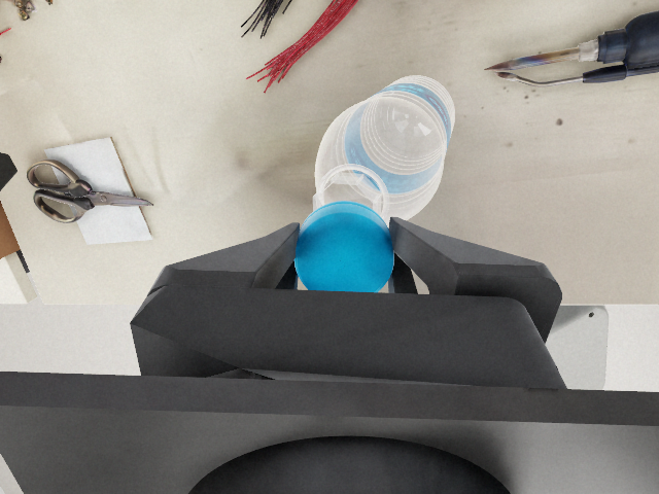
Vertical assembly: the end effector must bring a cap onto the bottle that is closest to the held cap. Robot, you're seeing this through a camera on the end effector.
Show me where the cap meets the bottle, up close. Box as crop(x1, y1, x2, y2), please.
crop(280, 130, 440, 290)
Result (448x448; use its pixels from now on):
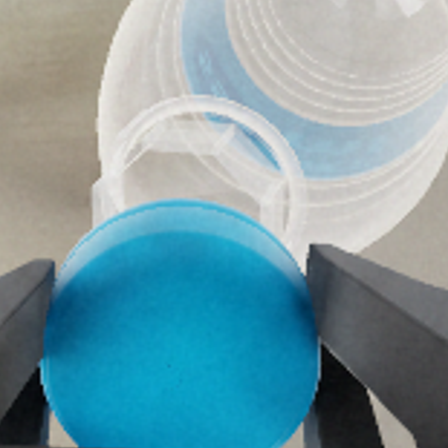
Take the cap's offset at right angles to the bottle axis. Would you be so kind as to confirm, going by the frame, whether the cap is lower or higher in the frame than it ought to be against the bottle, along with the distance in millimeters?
Lower, 3.6 mm
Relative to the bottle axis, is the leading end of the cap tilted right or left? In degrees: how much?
left, 14.7 degrees
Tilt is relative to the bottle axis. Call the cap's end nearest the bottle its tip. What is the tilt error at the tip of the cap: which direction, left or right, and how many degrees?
Left, 14.7°
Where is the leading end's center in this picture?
(180, 323)
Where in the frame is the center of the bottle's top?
(179, 229)
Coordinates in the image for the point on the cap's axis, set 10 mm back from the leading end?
(179, 355)
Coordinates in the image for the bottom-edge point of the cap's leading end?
(178, 441)
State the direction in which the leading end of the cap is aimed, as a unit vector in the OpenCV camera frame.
[0.03, -0.37, 0.93]
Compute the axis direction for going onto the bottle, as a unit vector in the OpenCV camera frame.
[0.29, -0.42, 0.86]
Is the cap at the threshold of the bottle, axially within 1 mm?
no
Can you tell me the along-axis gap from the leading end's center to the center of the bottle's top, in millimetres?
22.0 mm
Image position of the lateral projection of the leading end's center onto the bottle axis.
(133, 291)
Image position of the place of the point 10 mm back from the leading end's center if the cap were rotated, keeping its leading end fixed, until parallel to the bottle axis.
(157, 358)
